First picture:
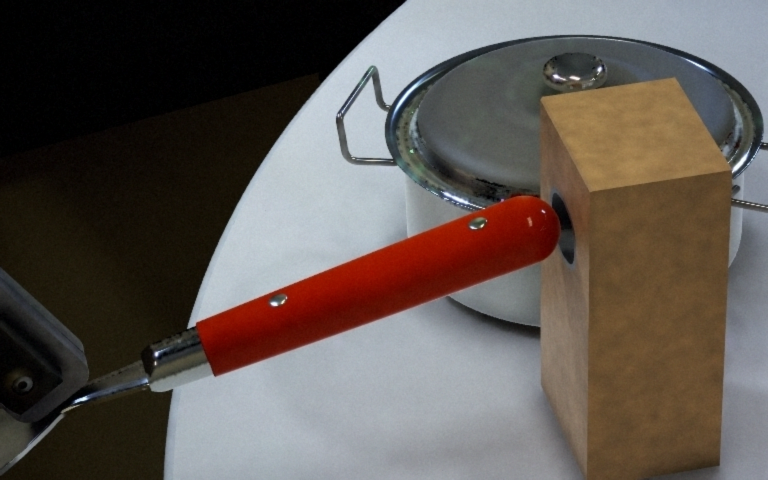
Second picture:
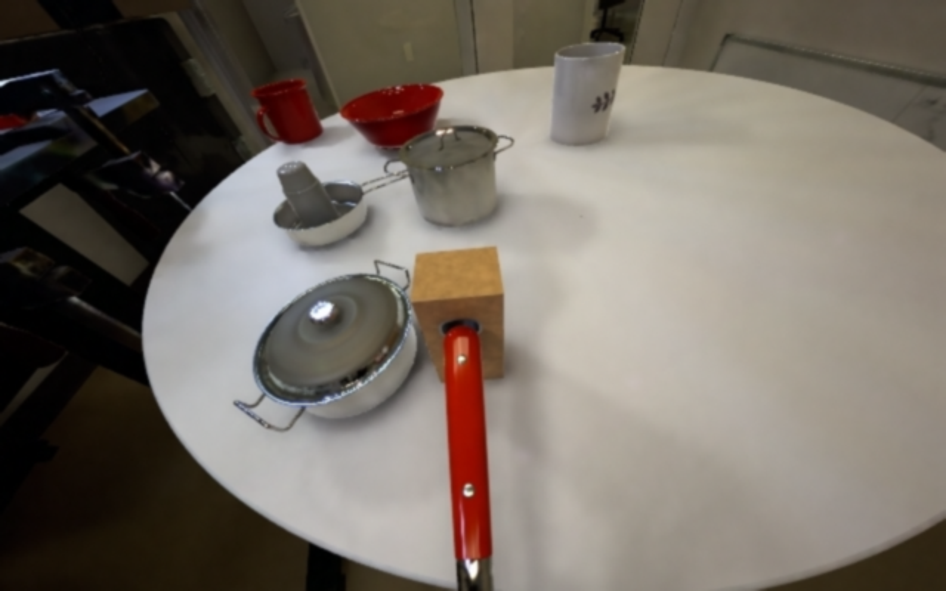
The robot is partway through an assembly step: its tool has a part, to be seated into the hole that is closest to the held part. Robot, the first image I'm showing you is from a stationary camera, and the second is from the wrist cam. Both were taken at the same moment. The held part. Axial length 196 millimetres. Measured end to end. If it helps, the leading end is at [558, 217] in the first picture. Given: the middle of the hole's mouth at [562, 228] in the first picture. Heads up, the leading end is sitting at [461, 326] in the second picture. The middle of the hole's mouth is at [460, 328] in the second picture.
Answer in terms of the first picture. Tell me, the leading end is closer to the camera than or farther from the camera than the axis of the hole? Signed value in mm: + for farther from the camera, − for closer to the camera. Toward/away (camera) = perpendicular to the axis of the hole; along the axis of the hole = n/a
-3
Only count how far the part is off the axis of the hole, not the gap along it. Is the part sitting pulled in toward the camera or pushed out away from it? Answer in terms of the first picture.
Pulled in toward the camera, 3 mm.
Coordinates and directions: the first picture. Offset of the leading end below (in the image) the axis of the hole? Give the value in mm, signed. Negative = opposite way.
-3
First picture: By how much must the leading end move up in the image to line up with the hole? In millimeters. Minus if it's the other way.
-3
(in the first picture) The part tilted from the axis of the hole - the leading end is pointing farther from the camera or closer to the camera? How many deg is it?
7.9° closer
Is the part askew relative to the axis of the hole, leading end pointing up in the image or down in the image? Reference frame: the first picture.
up
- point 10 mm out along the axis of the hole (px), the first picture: [521, 234]
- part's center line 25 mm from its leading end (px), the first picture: [458, 255]
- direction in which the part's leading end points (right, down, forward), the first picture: [0.93, -0.35, 0.03]
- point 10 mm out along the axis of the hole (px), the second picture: [460, 345]
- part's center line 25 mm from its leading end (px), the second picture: [464, 377]
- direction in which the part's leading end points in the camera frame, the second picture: [-0.07, -0.88, 0.46]
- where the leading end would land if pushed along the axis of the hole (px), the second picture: [461, 324]
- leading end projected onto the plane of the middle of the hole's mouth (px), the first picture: [563, 216]
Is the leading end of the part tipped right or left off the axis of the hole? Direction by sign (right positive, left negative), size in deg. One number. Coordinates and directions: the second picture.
-1.8
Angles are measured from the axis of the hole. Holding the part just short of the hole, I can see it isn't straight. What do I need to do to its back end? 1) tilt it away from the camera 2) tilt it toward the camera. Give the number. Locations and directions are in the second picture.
2
